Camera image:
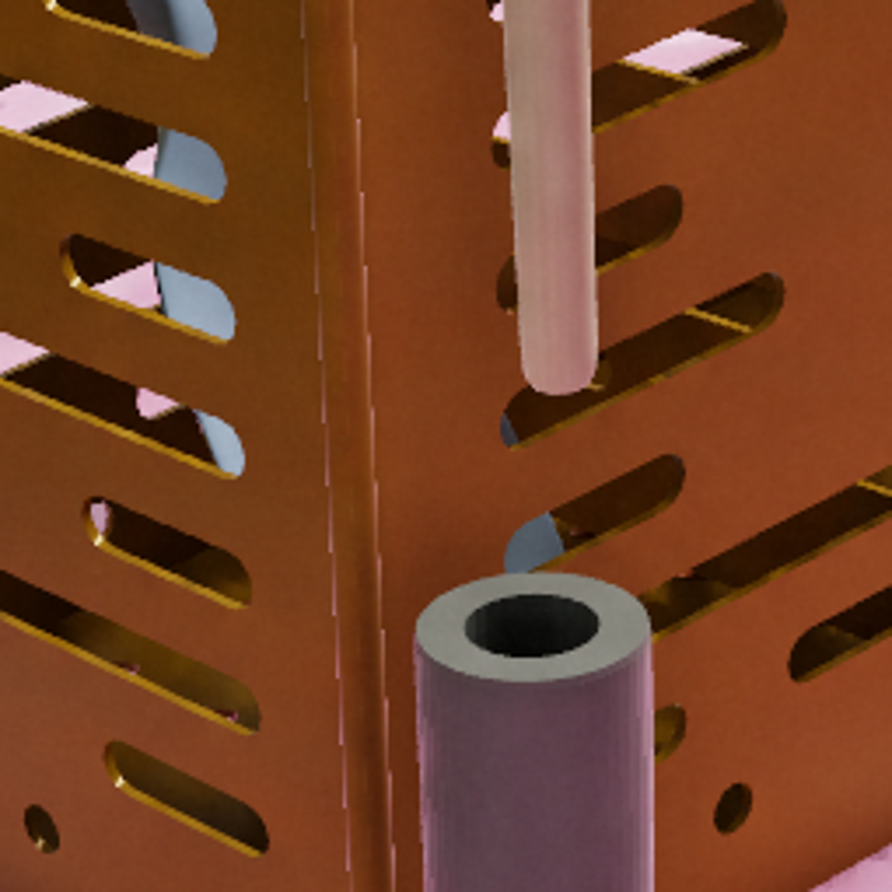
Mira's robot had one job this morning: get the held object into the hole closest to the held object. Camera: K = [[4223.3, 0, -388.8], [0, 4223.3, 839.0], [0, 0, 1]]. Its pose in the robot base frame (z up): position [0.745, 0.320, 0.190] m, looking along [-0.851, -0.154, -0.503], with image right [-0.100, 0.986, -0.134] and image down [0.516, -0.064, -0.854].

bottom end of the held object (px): (560, 383)
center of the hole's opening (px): (531, 625)
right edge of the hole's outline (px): (600, 623)
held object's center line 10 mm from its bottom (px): (554, 238)
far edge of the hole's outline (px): (531, 593)
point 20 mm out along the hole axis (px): (523, 344)
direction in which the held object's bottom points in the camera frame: [0.16, 0.81, 0.56]
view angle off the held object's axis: 60 deg
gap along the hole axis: 18.9 mm
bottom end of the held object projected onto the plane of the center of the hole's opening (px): (566, 650)

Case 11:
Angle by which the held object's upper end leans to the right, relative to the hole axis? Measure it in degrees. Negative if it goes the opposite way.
-1

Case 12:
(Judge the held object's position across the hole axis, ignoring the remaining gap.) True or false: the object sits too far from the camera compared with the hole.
False

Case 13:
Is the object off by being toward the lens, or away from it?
Toward the lens, 3.6 mm.

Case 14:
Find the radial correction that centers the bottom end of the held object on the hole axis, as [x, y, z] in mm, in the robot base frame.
[-3.7, -1.9, 0.0]

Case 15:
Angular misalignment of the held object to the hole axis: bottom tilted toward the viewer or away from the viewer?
away

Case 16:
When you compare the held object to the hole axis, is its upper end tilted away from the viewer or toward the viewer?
toward

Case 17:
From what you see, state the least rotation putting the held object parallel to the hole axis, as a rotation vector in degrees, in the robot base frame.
[-1, -4, 0]

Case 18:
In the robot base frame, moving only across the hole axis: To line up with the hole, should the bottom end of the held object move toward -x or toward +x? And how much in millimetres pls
3.7 mm -x

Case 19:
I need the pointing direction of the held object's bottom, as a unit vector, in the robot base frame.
[-0.07, 0.02, -1.00]
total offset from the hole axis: 4.2 mm
